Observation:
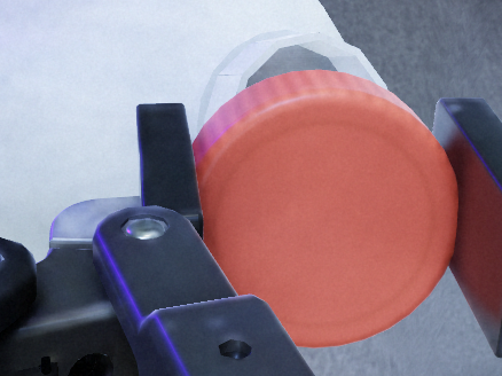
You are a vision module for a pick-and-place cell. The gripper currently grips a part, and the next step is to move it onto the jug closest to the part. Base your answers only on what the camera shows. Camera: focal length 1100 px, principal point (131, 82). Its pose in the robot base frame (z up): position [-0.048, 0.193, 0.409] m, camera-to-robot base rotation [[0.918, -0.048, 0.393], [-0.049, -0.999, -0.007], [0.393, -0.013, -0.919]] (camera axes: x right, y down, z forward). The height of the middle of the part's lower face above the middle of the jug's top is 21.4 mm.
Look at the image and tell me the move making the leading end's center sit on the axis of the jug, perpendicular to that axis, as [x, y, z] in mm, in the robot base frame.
[15.2, 8.3, 0.0]

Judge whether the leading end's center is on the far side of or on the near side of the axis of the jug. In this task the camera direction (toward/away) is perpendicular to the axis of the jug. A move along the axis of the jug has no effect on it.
near side

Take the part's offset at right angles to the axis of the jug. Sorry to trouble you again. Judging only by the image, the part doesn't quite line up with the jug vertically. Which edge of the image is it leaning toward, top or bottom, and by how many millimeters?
Bottom, 11 mm

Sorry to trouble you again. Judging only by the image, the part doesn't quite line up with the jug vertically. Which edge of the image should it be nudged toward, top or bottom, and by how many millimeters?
Top, 11 mm

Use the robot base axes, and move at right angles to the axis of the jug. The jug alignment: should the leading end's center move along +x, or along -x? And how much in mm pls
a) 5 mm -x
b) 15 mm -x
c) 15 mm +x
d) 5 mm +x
c

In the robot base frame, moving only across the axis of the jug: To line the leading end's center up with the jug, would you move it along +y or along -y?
+y

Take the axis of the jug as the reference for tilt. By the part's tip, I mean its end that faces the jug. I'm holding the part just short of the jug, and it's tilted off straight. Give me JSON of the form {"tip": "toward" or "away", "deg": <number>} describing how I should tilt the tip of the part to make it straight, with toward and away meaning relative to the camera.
{"tip": "toward", "deg": 21}

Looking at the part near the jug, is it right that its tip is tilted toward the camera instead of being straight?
No

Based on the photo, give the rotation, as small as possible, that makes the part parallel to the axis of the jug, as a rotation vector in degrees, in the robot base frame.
[-16, 23, 0]

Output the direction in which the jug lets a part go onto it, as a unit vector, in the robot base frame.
[0.00, 0.00, -1.00]

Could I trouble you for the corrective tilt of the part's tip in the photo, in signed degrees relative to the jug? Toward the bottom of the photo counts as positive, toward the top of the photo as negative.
+19°

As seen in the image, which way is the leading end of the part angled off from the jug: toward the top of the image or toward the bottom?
top
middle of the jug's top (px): (313, 128)
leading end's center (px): (308, 192)
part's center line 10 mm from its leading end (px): (319, 218)
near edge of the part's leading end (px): (181, 166)
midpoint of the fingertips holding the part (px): (305, 155)
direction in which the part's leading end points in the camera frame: [-0.01, -0.27, 0.96]
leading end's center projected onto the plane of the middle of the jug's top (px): (240, 182)
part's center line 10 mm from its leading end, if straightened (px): (345, 198)
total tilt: 28°
